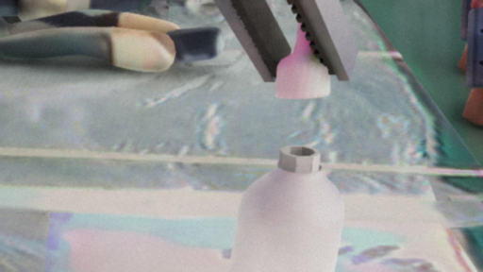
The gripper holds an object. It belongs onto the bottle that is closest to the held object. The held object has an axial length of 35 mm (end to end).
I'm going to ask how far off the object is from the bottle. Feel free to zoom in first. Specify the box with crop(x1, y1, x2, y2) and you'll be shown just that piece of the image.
crop(170, 0, 400, 230)
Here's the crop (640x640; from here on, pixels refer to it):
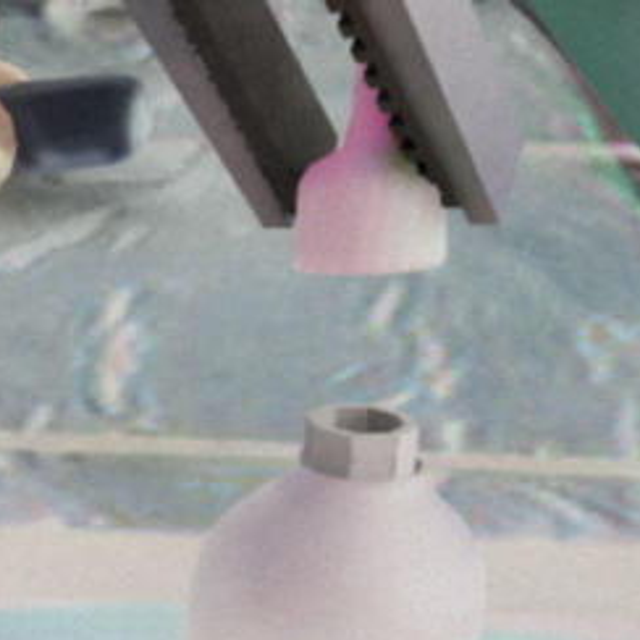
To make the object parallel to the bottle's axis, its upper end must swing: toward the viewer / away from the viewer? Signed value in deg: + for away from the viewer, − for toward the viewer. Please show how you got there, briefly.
Leading end at (367, 269)
10 mm back along its center line: (371, 180)
If it were straight, that would be at (374, 182)
The difference has a component of 1.8 px away from the viewer
At about 2.31 px/mm, that's 1.8 / 2.31 = 0.8 mm
Its upper end leans asin(0.8 / 10) = 5° that way, so its leading end points toward the viewer
Answer: -5
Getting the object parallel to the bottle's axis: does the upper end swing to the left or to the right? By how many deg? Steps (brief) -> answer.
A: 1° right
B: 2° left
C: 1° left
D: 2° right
Leading end at (367, 269)
10 mm back along its center line: (371, 180)
If it were straight, that would be at (374, 182)
The difference has a component of 3.9 px to the left
At about 9.15 px/mm, that's 3.9 / 9.15 = 0.4 mm
Its upper end leans asin(0.4 / 10) = 2° that way, so its leading end points to the right
Answer: D
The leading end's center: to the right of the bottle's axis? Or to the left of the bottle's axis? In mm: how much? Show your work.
Leading end at (367, 269), bottle at (361, 420)
Gap along the axis ≈ 18.1 mm
Pushed straight on, it lands at (354, 425)
Its miss has a component of 7.4 px to the left
Scale that way ≈ 8.96 px/mm
Offset = 7.4 / 8.96 = 0.8 mm
Answer: 0.8 mm left
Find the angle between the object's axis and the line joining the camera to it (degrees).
79
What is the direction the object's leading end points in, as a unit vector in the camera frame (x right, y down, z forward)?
[-0.03, 0.97, 0.22]
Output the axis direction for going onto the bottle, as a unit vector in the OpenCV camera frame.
[-0.07, 0.95, 0.30]
